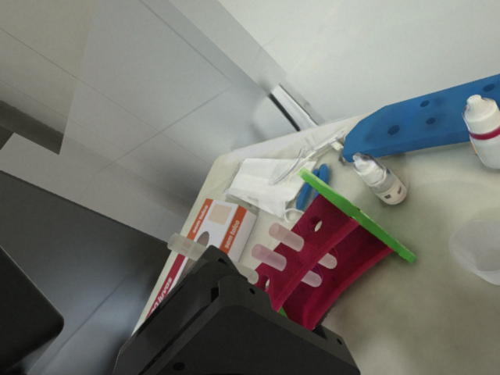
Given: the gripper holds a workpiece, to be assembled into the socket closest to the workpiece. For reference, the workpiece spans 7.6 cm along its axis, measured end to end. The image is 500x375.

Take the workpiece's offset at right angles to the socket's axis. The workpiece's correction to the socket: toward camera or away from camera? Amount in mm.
Away from camera, 3 mm.

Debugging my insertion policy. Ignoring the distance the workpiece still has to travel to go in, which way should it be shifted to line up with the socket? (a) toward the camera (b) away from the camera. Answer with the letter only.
b
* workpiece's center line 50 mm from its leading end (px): (204,255)
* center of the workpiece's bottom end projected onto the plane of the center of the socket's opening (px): (265,283)
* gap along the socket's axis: 10 mm
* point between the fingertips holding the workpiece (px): (212,256)

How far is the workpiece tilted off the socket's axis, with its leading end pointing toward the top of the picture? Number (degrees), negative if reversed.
-1
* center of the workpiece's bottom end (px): (256,279)
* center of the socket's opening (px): (263,282)
